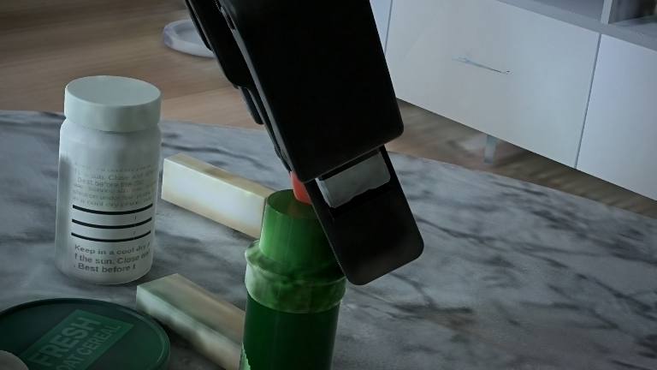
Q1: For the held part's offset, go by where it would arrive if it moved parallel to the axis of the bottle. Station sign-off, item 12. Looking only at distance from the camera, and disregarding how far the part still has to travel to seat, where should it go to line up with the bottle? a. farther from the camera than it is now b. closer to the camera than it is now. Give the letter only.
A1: b
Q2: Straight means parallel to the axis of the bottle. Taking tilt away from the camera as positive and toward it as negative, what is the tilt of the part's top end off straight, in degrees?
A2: -2°
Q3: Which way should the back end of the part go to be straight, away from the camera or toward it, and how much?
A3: Away from the camera, 2 degrees.
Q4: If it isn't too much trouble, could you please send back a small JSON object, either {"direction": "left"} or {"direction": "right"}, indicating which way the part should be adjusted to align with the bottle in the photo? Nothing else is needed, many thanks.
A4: {"direction": "left"}
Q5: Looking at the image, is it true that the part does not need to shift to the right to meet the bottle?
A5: Yes
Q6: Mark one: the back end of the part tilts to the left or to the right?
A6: left
